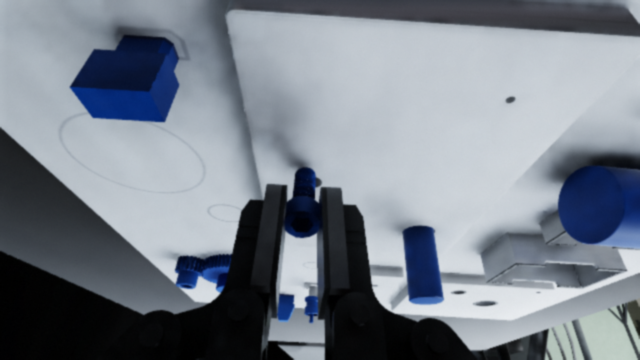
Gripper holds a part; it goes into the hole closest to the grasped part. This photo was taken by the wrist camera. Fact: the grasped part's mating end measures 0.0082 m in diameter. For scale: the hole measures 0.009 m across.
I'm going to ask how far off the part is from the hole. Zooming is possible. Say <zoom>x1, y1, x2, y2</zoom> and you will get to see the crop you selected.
<zoom>240, 100, 380, 240</zoom>
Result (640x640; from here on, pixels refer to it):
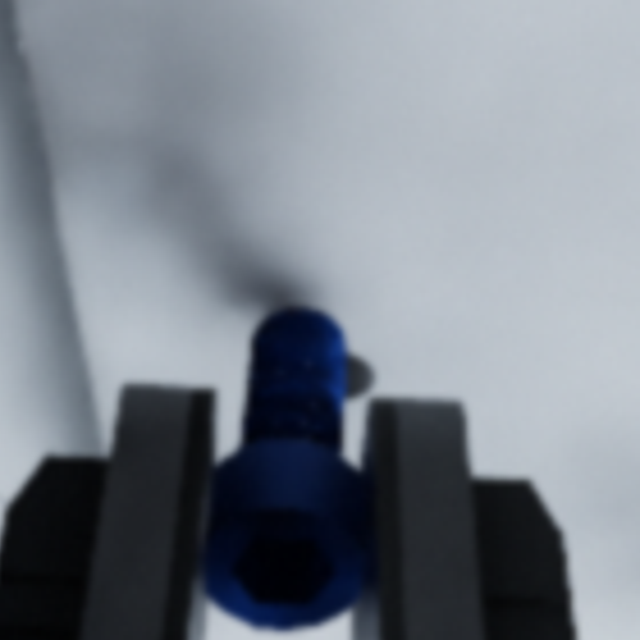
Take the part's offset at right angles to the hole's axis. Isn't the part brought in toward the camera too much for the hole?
Yes
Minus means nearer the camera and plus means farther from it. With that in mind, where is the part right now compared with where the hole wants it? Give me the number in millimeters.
-10 mm
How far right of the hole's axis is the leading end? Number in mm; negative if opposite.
-3
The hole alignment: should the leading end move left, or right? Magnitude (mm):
right, 3 mm
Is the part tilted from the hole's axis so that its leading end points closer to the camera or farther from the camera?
farther
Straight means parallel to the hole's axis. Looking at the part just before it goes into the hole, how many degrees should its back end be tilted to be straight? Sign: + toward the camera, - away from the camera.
-20°
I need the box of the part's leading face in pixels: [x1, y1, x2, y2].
[251, 304, 346, 381]
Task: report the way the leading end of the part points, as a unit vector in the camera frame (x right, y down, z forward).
[0.01, -0.61, 0.79]
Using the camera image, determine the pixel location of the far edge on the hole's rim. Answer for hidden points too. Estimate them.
[323, 402]
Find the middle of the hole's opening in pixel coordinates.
[325, 376]
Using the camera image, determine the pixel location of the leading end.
[298, 343]
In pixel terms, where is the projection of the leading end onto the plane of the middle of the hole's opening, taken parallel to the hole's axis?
[301, 316]
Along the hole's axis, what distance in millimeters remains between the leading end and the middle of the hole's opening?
3 mm
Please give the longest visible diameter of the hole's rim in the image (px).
95 px
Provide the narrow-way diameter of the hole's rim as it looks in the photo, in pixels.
51 px
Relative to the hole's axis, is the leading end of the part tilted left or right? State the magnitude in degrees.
left, 1 deg
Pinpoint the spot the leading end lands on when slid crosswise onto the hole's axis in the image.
[323, 403]
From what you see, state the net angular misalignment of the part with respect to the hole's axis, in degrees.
20 deg
